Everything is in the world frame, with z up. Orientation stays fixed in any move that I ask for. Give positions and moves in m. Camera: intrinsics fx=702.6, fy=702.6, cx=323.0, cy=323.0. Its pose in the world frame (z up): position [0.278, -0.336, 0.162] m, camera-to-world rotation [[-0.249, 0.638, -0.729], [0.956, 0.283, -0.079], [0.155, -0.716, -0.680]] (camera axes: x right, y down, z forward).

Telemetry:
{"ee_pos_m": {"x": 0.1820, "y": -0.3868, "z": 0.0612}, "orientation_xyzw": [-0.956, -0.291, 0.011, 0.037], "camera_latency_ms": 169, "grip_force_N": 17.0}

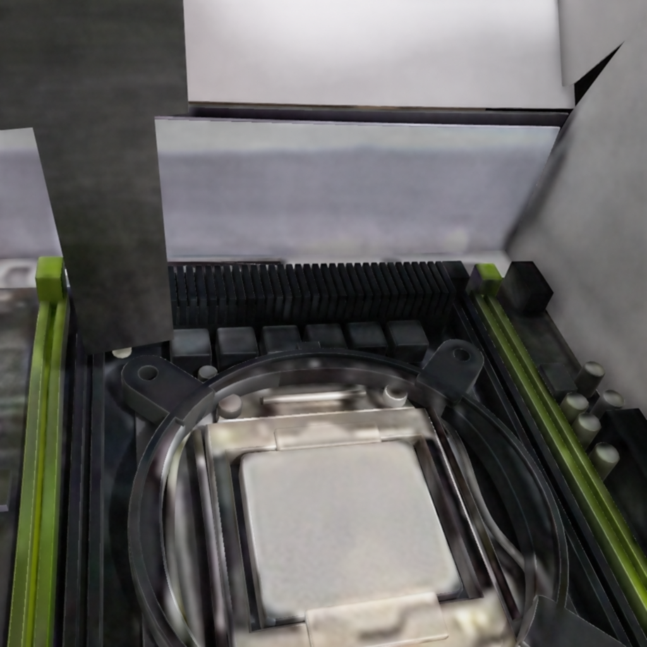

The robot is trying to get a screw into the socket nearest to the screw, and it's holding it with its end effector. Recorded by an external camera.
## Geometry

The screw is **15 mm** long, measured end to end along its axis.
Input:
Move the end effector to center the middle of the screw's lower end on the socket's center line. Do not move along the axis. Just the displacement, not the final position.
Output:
{"x": -0.0048, "y": 0.0036, "z": 0.0000}
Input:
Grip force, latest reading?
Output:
17.0 N
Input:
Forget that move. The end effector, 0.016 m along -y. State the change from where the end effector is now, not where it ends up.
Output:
{"x": 0.0000, "y": -0.0160, "z": 0.0000}
